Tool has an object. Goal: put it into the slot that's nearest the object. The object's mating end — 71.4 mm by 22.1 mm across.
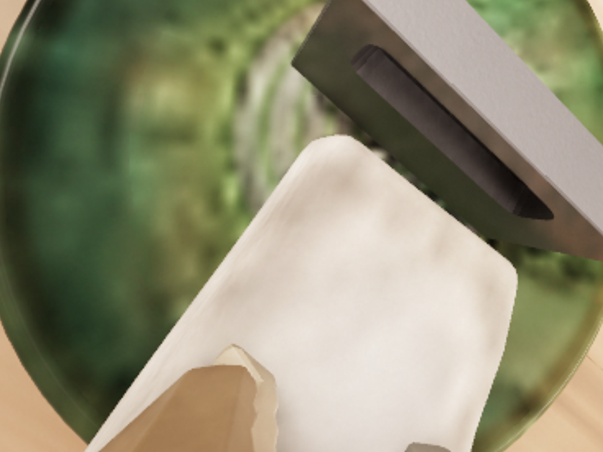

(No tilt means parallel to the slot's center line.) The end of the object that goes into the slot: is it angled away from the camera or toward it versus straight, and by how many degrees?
Away from the camera, 2°
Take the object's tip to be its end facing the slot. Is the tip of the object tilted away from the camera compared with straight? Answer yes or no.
yes
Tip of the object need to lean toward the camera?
Yes
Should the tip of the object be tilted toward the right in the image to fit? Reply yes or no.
yes
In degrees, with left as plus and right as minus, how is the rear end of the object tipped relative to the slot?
-6°
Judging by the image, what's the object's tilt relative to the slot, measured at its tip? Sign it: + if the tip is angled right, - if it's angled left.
-6°
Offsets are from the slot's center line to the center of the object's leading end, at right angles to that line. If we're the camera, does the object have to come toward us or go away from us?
toward us
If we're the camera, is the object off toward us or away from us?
away from us
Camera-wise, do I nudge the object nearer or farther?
nearer
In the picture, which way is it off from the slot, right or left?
right
